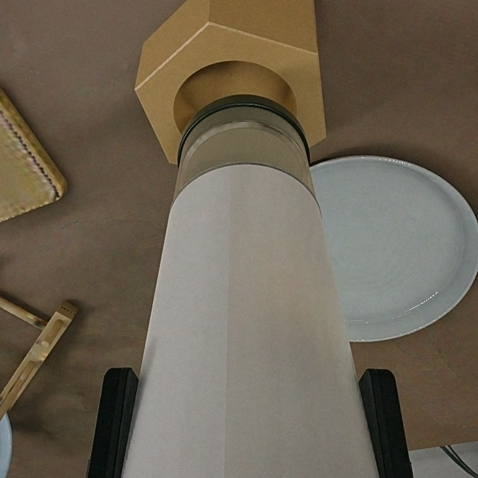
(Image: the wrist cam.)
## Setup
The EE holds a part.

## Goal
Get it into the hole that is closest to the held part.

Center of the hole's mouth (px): (235, 115)
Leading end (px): (243, 153)
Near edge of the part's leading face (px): (243, 92)
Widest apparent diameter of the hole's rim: 124 px
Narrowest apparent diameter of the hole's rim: 99 px
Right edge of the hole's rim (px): (297, 115)
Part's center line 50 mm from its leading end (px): (244, 211)
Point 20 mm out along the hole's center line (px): (235, 139)
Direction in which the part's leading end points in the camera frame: [0.00, -0.63, 0.78]
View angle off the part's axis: 29 degrees
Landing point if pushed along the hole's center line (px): (243, 107)

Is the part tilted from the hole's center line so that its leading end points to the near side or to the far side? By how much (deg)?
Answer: Far side, 15 degrees

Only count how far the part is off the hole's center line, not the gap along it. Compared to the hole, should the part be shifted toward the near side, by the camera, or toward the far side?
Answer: Toward the far side, 5.4 mm.

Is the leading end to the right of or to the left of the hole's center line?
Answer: Right
